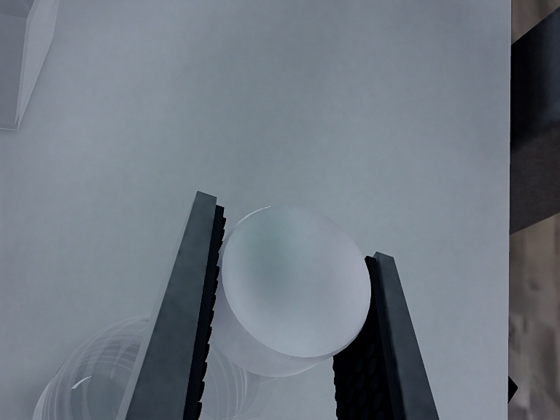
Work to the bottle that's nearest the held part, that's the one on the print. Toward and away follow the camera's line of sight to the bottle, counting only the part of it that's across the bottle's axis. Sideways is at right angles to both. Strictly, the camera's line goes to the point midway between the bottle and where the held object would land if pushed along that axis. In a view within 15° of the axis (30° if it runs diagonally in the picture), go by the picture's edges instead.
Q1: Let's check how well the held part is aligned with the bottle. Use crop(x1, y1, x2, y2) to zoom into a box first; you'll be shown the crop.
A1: crop(130, 130, 420, 420)
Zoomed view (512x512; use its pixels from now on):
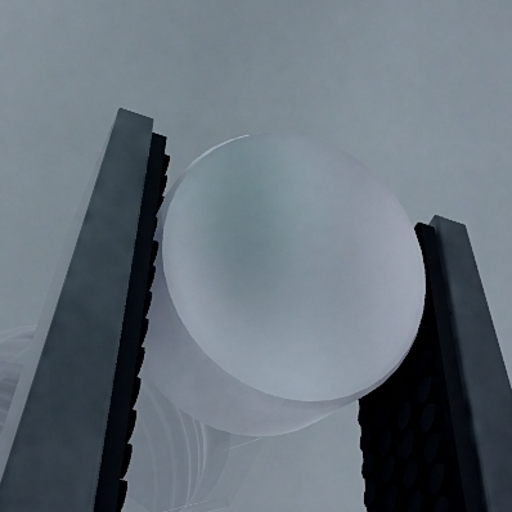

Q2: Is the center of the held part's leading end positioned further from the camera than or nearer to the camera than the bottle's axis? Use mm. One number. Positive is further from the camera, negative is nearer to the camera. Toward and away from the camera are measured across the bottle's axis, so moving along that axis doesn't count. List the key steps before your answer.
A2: Leading end at (245, 307), bottle at (169, 416)
Gap along the axis ≈ 12.7 mm
Pushed straight on, it lands at (209, 329)
Its miss has a component of 75.0 px further from the camera
Scale that way ≈ 6.93 px/mm
Offset = 75.0 / 6.93 = 10.8 mm
So: +10.8

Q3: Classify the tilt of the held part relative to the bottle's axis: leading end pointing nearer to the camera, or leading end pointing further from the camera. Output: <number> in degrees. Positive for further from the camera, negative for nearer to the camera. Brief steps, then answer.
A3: Leading end at (245, 307)
10 mm back along its center line: (273, 283)
If it were straight, that would be at (278, 287)
The difference has a component of 2.2 px nearer to the camera
At about 7.29 px/mm, that's 2.2 / 7.29 = 0.3 mm
Its tail end leans asin(0.3 / 10) = 2° that way, so its leading end points further from the camera
So: +2
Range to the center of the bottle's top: 15.1 cm
